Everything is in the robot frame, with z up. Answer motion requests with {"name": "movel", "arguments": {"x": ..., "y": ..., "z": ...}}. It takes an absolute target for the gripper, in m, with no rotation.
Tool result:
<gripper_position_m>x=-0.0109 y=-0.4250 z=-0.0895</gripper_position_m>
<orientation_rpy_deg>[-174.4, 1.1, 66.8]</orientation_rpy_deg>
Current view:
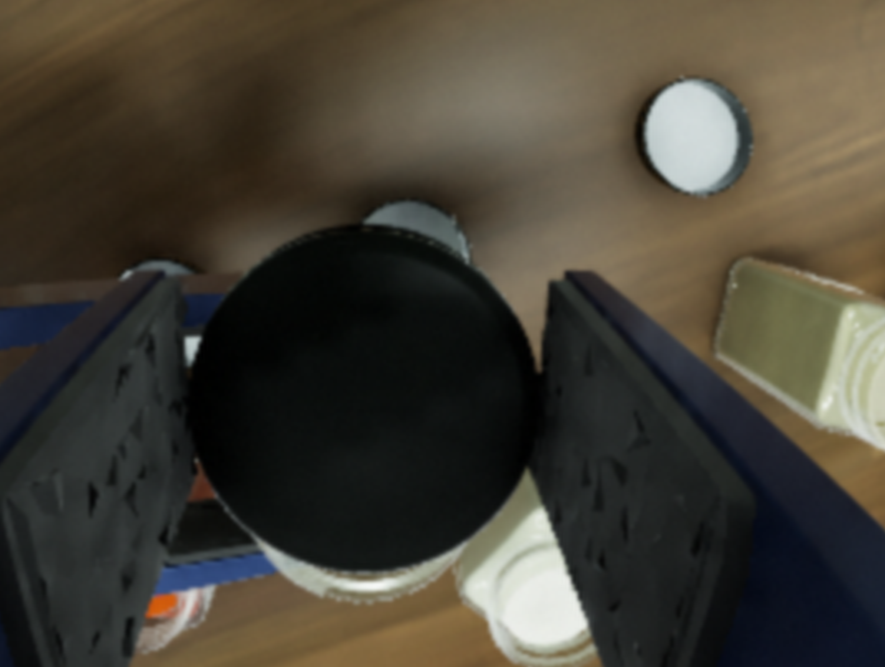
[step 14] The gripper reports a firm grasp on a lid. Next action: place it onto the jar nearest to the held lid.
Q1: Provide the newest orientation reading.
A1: [-174.4, 1.1, 66.8]
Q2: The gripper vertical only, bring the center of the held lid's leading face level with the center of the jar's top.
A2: {"name": "movel", "arguments": {"x": -0.0109, "y": -0.4250, "z": -0.1055}}
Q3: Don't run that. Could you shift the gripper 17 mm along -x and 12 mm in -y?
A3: {"name": "movel", "arguments": {"x": -0.0279, "y": -0.4370, "z": -0.0895}}
